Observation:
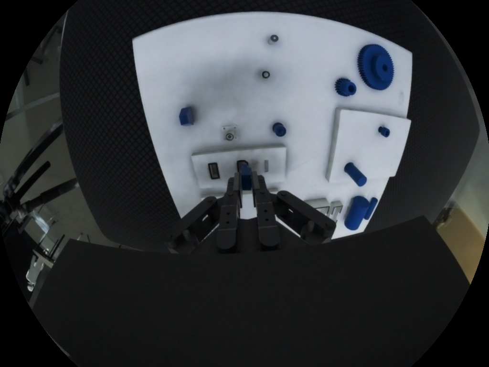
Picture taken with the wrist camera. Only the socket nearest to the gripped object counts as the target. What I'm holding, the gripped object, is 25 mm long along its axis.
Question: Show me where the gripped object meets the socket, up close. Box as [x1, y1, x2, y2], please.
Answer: [200, 120, 300, 220]
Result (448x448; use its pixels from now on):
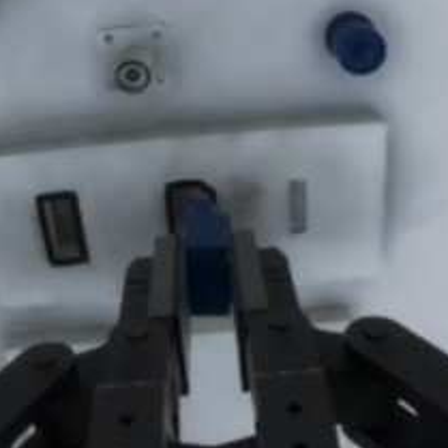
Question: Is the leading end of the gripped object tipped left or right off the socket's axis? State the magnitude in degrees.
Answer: right, 0.6°
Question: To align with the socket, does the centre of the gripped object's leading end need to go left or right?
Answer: left
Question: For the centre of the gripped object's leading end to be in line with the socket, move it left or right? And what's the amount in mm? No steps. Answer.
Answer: left, 3.0 mm
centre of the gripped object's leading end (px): (204, 228)
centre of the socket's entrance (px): (193, 217)
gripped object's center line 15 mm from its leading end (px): (206, 259)
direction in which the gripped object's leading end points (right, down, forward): [-0.03, -0.58, 0.81]
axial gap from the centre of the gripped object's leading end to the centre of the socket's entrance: 6.1 mm
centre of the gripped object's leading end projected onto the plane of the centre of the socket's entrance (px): (203, 217)
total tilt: 1.0°
